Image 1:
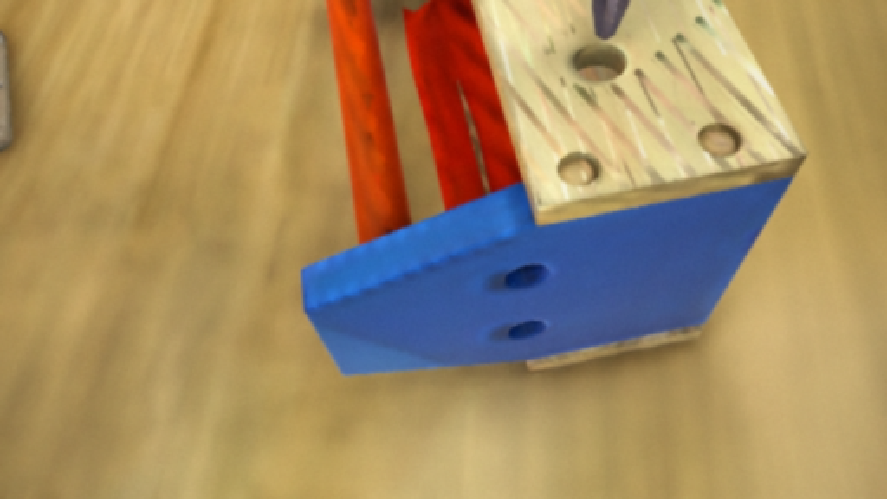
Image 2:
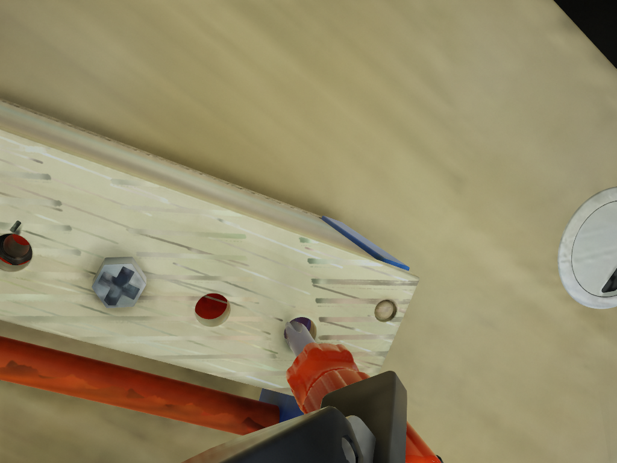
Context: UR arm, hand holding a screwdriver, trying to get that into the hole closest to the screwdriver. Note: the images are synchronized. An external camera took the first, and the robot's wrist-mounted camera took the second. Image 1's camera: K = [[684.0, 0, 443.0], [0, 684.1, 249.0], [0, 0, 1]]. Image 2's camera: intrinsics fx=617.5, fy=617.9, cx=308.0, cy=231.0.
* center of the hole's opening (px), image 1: (600, 61)
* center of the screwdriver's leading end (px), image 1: (604, 35)
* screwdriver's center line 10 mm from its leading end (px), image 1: (609, 5)
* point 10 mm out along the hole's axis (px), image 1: (604, 34)
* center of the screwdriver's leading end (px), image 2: (290, 325)
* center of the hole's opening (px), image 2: (300, 333)
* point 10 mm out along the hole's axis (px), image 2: (306, 342)
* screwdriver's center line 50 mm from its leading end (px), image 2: (318, 369)
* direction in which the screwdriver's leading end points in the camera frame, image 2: [-0.22, -0.16, 0.96]
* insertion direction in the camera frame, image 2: [-0.26, -0.23, 0.94]
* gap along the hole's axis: 2.8 mm
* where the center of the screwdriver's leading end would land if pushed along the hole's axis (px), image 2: (289, 323)
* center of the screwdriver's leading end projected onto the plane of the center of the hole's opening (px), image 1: (603, 43)
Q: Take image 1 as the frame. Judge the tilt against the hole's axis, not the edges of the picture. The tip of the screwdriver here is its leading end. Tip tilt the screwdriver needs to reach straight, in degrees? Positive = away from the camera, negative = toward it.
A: +4°
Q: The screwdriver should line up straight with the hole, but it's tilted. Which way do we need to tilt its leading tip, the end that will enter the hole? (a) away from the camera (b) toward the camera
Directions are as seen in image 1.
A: a
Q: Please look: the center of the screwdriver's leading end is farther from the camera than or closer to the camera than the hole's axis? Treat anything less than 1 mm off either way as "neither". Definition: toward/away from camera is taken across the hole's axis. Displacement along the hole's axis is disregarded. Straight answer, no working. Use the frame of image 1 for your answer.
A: farther
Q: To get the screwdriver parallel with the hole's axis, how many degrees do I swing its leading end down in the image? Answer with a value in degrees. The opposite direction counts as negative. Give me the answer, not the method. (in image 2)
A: -4
